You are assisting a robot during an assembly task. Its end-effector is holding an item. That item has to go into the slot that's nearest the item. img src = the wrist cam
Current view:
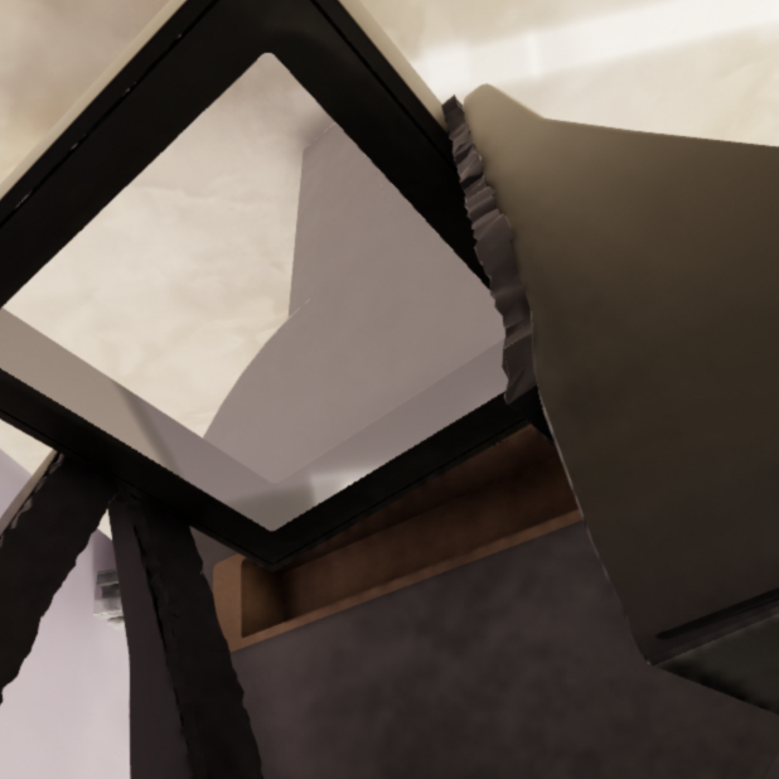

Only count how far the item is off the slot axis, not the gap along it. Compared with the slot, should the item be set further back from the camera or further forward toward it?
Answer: Further back

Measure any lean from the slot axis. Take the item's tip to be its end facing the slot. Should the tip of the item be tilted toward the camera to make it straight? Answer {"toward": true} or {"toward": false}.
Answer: {"toward": false}

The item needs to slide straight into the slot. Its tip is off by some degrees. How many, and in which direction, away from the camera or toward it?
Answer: 8 degrees, toward the camera.

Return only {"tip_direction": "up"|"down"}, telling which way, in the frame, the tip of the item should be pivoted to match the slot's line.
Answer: {"tip_direction": "up"}

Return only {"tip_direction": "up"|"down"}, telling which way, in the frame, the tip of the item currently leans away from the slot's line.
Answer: {"tip_direction": "down"}

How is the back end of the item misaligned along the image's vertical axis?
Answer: Tilted up

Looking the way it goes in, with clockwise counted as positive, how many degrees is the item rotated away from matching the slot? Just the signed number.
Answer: -6

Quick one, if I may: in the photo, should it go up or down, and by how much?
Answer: Down, 15 mm

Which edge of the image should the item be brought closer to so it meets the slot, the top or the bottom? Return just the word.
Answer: bottom
